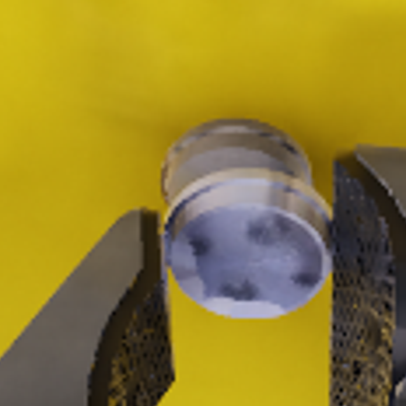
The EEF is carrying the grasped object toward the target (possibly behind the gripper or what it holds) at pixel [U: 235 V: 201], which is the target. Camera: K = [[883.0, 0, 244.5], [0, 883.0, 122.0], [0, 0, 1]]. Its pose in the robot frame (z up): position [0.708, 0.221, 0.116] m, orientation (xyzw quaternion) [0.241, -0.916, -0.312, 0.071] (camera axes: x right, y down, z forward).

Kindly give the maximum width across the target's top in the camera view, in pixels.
139 px
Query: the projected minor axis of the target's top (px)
103 px
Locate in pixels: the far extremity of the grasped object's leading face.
(248, 294)
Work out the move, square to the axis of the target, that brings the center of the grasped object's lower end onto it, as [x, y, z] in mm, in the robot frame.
[-0.8, 7.0, 0.0]
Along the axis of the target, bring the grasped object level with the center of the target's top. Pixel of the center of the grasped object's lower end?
(251, 171)
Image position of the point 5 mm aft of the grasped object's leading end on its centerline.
(249, 256)
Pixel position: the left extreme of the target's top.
(165, 198)
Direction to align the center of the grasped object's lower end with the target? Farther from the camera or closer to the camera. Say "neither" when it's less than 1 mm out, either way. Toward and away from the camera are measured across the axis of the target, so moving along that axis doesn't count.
Farther
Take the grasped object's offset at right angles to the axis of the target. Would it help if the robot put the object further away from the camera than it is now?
Yes
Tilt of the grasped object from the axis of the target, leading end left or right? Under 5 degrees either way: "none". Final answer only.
none
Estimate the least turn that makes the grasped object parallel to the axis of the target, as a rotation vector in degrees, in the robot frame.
[-1, -2, 0]
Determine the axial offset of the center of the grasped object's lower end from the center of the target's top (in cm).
1.4 cm
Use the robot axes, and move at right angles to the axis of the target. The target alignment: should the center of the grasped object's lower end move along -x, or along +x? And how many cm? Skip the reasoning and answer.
-x, 0.1 cm
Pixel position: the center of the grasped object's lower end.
(250, 233)
